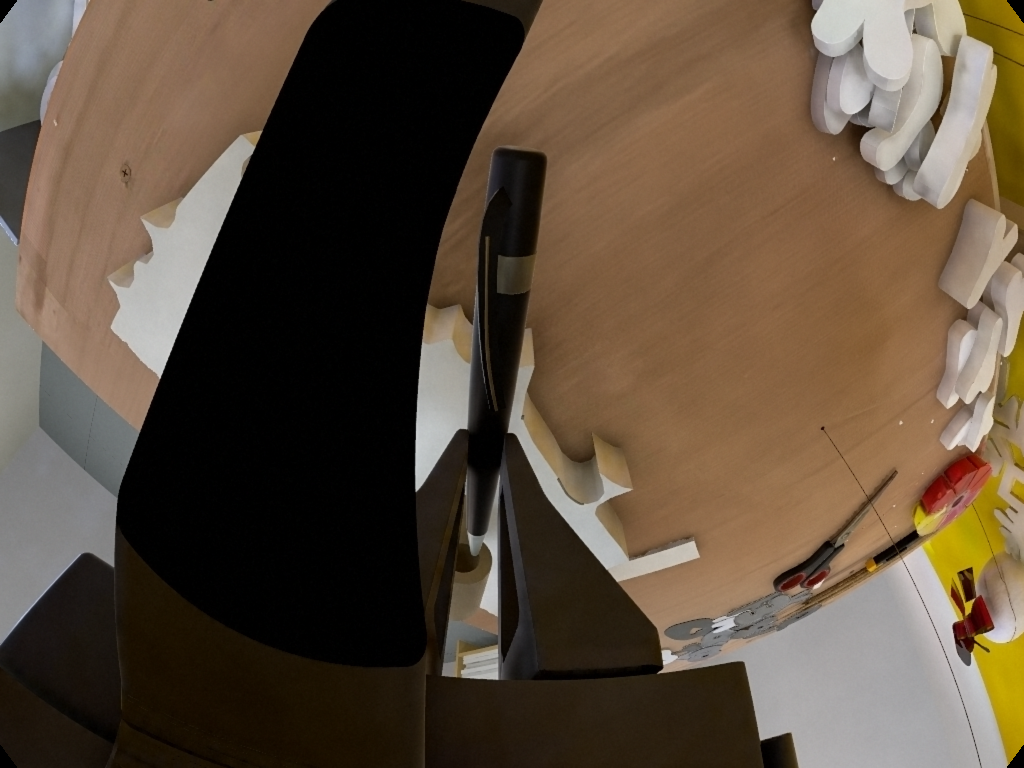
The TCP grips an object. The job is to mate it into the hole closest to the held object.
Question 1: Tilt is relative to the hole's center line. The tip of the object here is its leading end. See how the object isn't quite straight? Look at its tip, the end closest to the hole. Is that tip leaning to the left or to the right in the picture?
Right
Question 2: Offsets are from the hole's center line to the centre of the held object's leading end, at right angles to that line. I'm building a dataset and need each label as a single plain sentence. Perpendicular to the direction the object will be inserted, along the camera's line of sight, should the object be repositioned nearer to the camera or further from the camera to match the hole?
It should be repositioned nearer to the camera.
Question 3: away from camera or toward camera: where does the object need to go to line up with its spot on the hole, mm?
toward camera, 3 mm
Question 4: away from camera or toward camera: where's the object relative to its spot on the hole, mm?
away from camera, 3 mm
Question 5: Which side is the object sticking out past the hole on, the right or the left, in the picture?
right
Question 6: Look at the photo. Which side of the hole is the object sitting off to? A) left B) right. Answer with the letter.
B
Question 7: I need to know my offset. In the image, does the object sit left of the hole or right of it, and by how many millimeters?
Right of it, 4 mm
